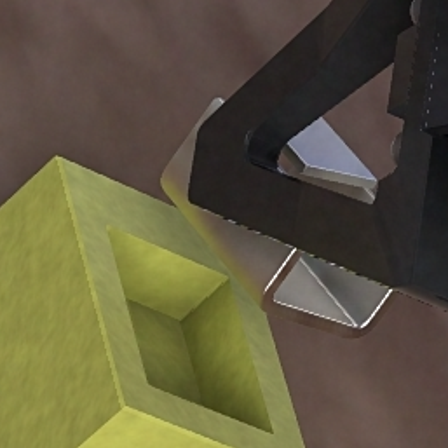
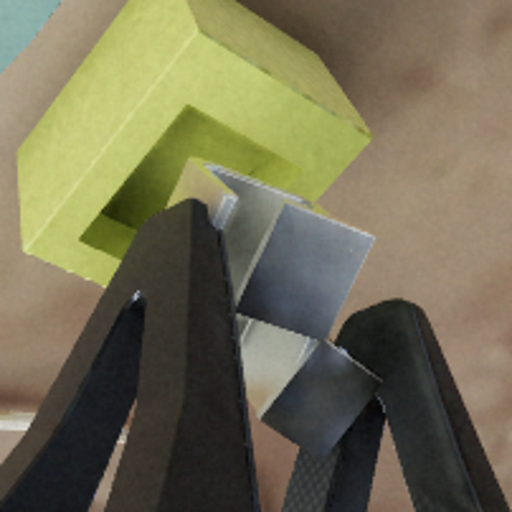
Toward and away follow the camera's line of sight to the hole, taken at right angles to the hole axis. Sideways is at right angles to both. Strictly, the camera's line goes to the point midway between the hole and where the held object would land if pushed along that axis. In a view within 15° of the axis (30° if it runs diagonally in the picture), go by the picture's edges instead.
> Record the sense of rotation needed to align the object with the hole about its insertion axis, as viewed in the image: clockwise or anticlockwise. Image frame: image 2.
clockwise

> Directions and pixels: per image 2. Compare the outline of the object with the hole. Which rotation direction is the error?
Counterclockwise

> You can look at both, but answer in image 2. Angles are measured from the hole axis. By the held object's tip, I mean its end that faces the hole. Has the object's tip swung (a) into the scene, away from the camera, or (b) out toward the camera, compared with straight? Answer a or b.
a

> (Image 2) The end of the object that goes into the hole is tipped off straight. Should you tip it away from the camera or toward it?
toward

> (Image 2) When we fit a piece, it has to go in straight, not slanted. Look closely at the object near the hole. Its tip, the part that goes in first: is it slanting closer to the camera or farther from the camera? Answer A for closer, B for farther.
B

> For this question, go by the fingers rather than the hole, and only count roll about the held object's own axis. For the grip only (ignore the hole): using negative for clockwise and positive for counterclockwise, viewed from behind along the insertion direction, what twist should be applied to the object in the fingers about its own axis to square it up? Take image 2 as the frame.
-7°

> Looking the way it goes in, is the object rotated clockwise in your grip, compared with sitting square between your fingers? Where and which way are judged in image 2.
No

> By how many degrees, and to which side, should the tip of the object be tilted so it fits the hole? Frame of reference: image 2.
12° to the right
